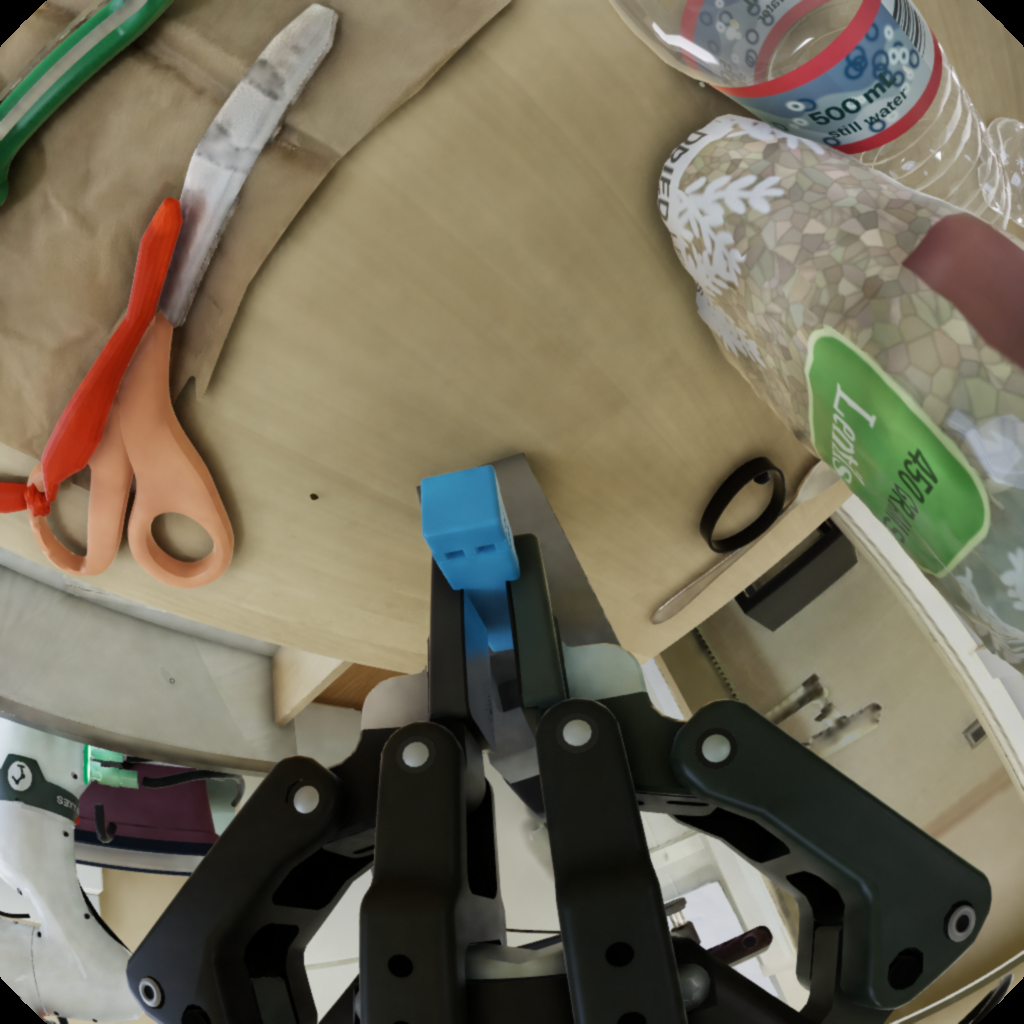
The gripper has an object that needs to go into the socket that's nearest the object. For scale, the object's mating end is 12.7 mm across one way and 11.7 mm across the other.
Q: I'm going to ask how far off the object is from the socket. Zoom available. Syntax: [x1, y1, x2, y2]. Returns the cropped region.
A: [370, 470, 630, 730]
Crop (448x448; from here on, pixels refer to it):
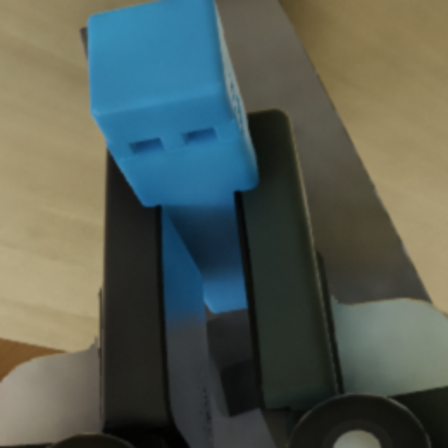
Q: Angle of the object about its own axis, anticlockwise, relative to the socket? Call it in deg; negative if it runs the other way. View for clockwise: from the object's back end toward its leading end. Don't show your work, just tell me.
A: -10
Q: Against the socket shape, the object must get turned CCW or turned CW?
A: CCW
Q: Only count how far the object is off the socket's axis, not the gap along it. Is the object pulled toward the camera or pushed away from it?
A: pushed
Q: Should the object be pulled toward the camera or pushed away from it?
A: pulled
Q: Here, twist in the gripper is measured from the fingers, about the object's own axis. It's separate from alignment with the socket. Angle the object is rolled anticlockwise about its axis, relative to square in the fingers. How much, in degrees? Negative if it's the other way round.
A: +1
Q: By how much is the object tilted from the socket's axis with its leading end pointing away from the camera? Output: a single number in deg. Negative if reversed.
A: +9
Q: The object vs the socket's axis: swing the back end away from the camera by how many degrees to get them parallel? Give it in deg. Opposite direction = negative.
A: +9
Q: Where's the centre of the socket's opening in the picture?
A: x=260, y=353
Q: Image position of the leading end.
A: x=248, y=274
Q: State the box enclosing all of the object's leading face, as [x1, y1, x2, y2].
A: [202, 232, 295, 316]
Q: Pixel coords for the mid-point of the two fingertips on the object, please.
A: x=213, y=172
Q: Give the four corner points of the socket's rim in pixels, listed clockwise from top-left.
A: x=191, y=326, x=297, y=290, x=334, y=381, x=221, y=420
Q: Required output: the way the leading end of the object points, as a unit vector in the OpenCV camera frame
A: [0.14, 0.53, 0.84]
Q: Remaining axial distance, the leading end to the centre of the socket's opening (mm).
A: 3.3 mm
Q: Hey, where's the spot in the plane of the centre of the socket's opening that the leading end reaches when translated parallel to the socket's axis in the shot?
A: x=251, y=283
